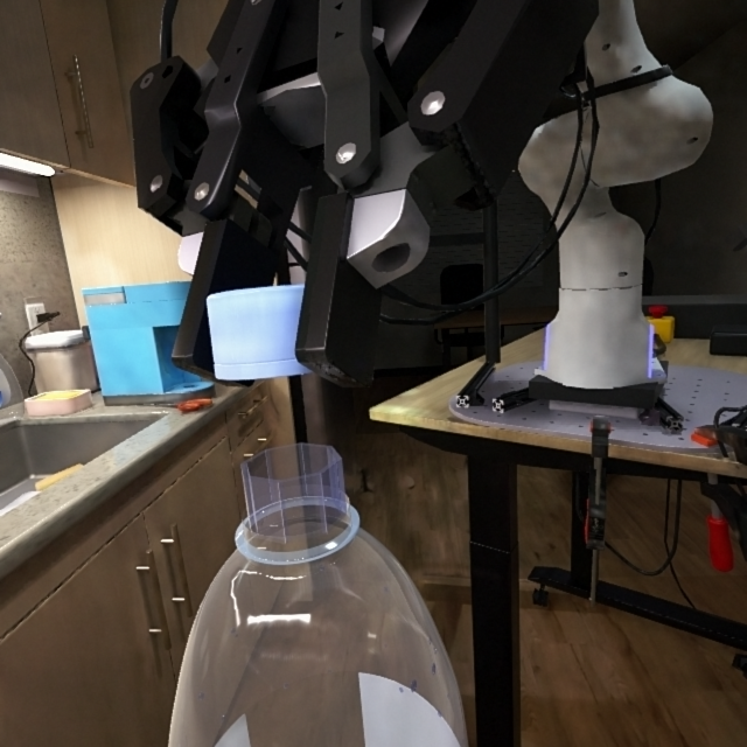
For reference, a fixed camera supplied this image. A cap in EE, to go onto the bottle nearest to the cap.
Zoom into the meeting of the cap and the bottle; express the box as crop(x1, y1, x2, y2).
crop(130, 230, 410, 510)
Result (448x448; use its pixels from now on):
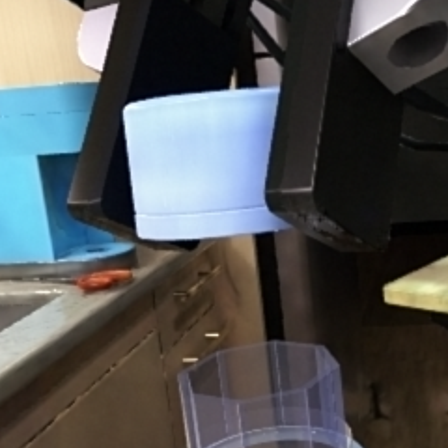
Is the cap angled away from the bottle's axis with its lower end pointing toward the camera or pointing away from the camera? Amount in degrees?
Toward, 5°
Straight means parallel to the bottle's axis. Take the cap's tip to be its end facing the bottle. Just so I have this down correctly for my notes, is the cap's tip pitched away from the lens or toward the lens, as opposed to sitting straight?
Toward
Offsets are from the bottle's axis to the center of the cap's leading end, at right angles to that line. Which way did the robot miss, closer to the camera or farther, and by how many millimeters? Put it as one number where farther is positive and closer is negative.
+1.6 mm
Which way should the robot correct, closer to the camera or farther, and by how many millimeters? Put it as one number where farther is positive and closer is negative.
-1.6 mm
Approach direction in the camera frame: [0.07, 0.97, 0.21]
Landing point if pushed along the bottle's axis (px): (260, 365)
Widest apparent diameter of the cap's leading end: 209 px
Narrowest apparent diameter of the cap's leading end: 21 px
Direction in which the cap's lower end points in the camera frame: [0.10, 0.99, 0.13]
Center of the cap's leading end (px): (244, 223)
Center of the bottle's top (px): (258, 369)
